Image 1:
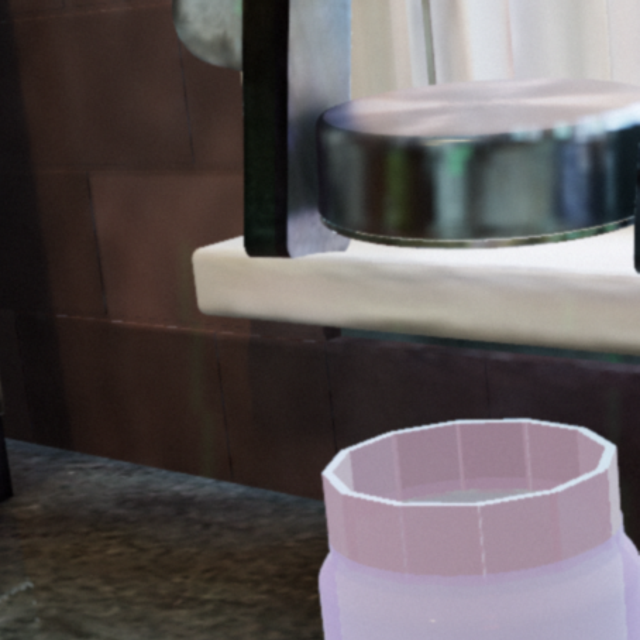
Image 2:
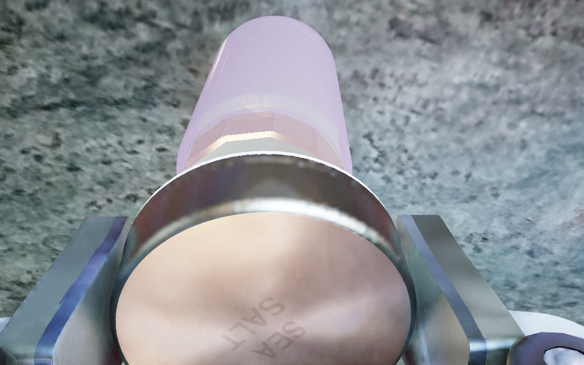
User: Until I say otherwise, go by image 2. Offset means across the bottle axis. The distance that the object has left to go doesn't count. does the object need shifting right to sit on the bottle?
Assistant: no
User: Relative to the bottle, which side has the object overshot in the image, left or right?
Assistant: Right
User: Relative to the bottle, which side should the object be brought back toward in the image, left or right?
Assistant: Left
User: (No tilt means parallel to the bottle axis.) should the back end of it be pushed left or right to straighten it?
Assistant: left
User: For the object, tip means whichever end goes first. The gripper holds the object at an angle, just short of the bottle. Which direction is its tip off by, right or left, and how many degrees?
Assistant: Left, 4 degrees
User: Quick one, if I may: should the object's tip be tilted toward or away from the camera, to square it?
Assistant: Away
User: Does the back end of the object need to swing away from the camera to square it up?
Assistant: No
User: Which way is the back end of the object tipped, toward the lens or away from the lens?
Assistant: Away from the lens
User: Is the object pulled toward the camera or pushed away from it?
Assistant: pulled
